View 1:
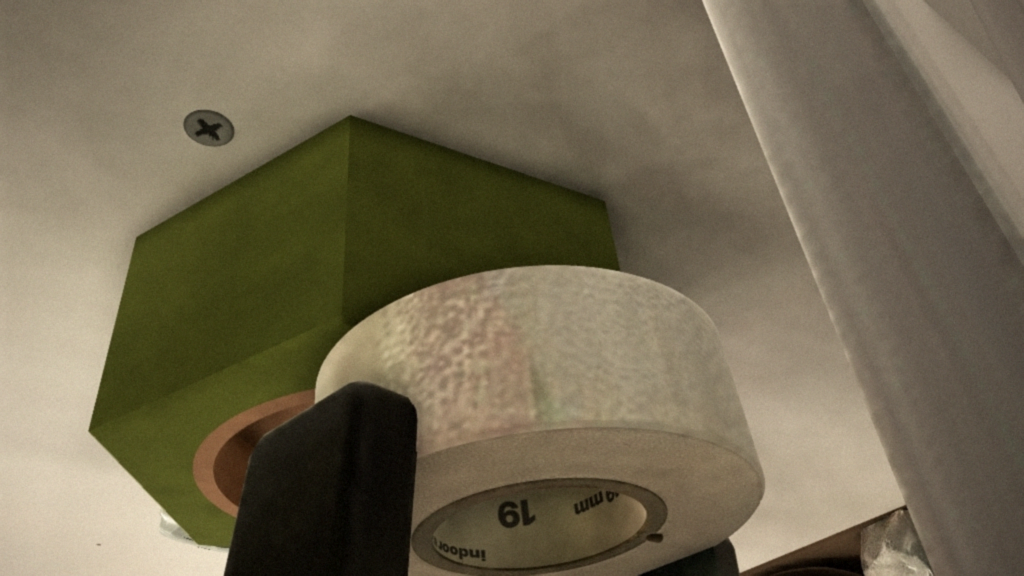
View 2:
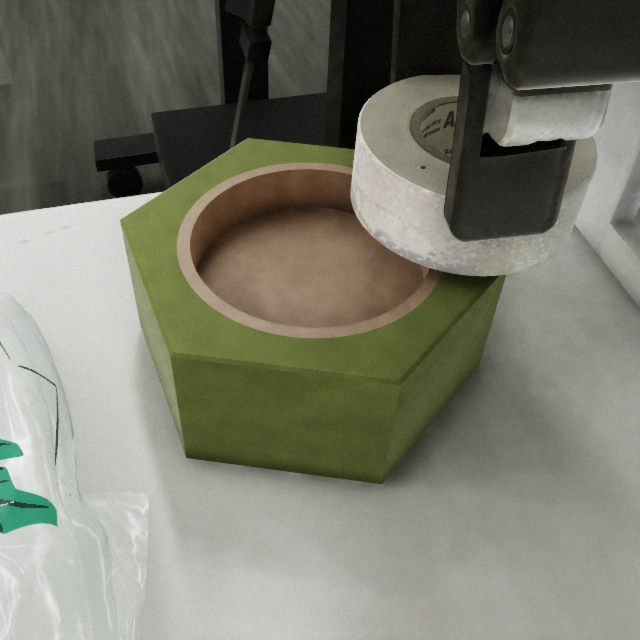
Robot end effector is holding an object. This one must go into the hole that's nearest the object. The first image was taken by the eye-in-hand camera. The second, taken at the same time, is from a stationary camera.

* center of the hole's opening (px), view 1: (392,476)
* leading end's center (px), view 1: (521,390)
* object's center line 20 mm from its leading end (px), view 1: (540,533)
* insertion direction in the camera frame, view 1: [-0.09, -0.80, 0.60]
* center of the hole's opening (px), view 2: (311,239)
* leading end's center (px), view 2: (460,201)
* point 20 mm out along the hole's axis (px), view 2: (314,169)
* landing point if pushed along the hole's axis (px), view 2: (458,213)
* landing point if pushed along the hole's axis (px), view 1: (519,368)
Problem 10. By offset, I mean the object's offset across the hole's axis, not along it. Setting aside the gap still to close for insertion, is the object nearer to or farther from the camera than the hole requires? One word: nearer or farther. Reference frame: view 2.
farther
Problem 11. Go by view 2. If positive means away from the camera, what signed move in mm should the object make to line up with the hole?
-17.1 mm
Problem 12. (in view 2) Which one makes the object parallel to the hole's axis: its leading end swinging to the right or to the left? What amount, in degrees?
right, 1°
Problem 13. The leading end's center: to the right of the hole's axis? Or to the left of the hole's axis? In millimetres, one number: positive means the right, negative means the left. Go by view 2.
34.3
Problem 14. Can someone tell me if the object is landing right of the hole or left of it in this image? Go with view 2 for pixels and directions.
It's landing right of it.
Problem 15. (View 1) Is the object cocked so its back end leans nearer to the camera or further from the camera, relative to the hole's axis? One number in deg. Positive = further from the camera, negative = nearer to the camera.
-1
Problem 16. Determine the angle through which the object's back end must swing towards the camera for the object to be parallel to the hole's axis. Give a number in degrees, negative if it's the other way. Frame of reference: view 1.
-1
